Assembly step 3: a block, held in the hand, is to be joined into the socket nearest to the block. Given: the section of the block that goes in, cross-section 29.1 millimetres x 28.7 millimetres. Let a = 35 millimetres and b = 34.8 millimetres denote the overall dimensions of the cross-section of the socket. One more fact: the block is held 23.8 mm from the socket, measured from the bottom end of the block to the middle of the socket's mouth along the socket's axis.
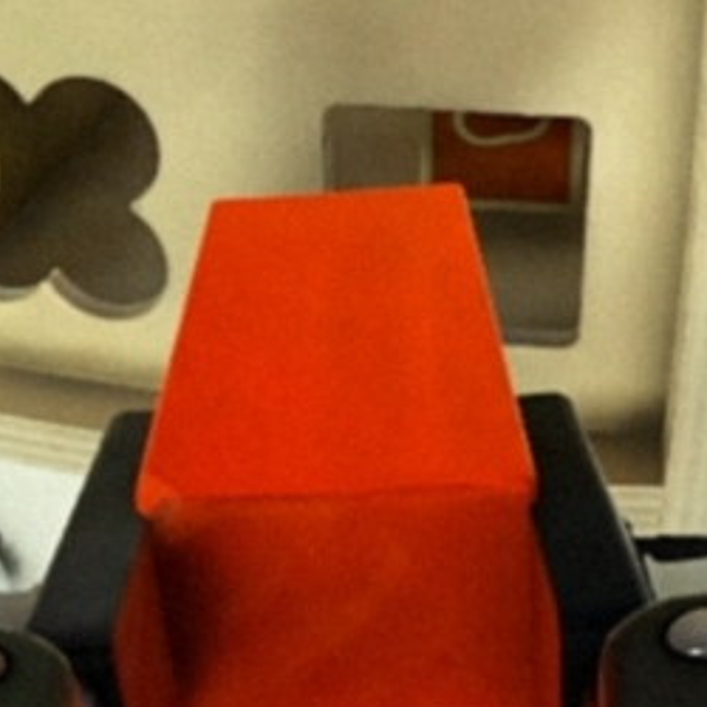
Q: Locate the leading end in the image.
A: (346, 301)
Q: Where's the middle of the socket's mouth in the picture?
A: (454, 231)
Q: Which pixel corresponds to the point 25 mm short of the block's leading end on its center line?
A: (349, 411)
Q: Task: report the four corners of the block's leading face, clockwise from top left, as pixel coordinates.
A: (209, 197), (461, 177), (476, 395), (239, 413)
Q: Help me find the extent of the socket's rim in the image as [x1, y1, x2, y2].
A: [323, 102, 592, 348]
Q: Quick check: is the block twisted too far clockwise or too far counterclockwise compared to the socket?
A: counterclockwise
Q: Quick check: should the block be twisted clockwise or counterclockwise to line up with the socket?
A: clockwise
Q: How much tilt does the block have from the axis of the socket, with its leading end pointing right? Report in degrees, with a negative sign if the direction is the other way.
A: -10
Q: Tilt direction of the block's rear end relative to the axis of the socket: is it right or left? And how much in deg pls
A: 10° right
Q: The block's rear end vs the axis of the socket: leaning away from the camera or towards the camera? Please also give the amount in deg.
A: 8° towards
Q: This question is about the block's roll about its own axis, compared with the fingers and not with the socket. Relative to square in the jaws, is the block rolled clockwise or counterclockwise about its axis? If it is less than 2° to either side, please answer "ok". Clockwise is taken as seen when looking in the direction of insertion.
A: ok
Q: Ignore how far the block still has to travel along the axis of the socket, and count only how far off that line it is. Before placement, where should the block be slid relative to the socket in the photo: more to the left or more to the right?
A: It should be slid more to the right.
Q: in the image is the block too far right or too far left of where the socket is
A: too far left
